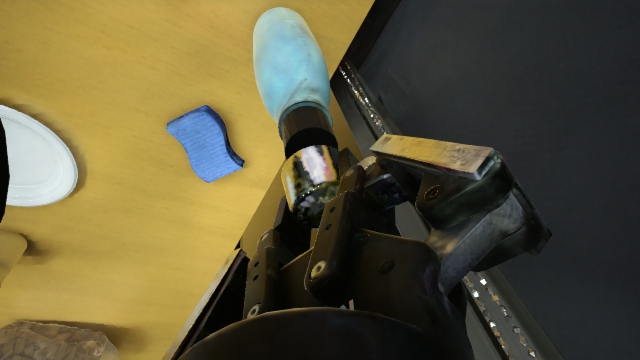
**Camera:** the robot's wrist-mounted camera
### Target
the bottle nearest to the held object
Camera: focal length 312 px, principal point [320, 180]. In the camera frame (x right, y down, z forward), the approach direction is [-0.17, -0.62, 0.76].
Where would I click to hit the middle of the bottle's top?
[311, 151]
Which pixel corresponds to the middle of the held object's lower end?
[313, 170]
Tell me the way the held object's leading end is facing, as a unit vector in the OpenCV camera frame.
[-0.26, -0.71, 0.66]
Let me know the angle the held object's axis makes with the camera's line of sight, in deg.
47
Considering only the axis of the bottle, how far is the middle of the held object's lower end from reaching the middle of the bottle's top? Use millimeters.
14 mm
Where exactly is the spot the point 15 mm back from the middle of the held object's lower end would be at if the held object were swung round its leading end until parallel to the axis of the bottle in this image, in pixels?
[317, 186]
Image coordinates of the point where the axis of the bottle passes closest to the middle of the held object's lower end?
[315, 164]
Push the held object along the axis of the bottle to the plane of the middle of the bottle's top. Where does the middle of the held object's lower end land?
[310, 156]
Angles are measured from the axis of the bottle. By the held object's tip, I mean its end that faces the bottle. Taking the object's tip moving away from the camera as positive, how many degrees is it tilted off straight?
-8°
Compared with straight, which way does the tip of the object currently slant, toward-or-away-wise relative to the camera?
Toward the camera
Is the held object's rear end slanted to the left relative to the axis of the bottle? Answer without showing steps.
No
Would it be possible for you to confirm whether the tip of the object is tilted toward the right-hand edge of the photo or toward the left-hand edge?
It is tilted toward the left-hand edge.
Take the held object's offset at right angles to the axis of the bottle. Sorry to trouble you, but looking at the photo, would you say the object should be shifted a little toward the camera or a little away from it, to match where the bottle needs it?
toward
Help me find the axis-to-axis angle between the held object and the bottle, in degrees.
9
